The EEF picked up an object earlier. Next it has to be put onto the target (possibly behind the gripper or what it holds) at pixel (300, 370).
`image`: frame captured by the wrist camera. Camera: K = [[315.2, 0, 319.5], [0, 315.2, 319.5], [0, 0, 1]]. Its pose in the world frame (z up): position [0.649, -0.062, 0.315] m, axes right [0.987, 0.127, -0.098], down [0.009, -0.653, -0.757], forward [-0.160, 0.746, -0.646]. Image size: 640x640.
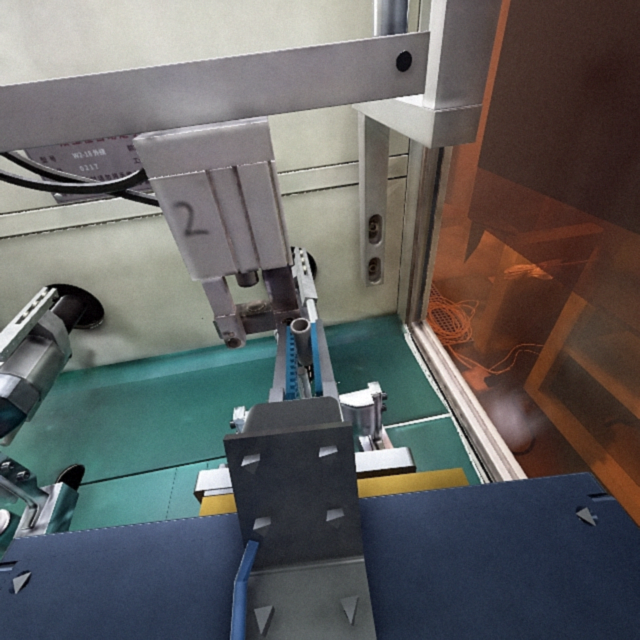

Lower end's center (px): (306, 359)
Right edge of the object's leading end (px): (314, 358)
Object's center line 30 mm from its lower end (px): (300, 325)
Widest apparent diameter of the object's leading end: 16 px
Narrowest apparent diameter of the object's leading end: 13 px
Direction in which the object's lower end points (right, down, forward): [0.07, 0.68, 0.73]
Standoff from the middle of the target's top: 7 mm
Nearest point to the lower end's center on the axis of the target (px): (299, 362)
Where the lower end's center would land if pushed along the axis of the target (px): (307, 367)
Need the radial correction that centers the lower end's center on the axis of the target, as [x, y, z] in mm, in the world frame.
[-4.0, -2.6, 0.0]
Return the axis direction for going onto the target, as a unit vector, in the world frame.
[0.00, 0.00, -1.00]
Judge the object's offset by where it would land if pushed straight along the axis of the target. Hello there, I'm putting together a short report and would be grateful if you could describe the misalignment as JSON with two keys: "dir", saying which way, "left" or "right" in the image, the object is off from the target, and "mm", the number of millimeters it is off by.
{"dir": "right", "mm": 5}
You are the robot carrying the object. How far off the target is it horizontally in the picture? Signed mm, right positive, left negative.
+5 mm
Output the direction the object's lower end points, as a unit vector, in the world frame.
[-0.04, 0.10, -0.99]
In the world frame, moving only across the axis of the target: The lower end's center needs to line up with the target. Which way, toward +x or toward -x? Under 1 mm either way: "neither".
-x
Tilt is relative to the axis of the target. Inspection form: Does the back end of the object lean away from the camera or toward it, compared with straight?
The back end leans 6° toward the camera.
